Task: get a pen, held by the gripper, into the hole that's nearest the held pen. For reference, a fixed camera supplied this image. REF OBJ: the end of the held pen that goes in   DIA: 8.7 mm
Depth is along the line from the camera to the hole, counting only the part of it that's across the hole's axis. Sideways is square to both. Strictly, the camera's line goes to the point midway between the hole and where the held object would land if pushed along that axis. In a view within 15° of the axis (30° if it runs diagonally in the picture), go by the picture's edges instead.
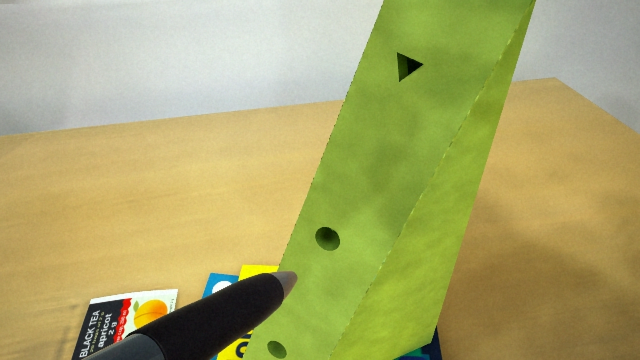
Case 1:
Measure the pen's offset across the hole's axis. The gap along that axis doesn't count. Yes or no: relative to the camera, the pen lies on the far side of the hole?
No

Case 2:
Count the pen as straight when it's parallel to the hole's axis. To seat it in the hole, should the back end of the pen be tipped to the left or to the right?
right

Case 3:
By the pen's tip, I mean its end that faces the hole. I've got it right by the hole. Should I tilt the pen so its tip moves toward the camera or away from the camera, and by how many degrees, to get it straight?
Tip toward the camera, 15.2°

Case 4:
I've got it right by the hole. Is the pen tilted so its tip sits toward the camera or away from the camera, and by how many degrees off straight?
Tip away from the camera, 15.2°
